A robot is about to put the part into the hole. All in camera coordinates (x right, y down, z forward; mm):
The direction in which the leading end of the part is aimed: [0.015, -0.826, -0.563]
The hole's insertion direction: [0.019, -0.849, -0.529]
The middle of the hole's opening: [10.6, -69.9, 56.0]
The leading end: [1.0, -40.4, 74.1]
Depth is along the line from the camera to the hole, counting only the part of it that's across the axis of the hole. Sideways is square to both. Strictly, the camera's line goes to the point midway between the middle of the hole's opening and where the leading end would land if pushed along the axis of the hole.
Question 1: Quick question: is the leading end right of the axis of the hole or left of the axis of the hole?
Left

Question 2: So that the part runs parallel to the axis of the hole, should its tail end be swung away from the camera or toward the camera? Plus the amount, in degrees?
2° toward

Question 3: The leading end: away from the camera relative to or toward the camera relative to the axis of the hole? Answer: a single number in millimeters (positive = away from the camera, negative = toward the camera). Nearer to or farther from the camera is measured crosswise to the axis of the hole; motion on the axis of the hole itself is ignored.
-0.8
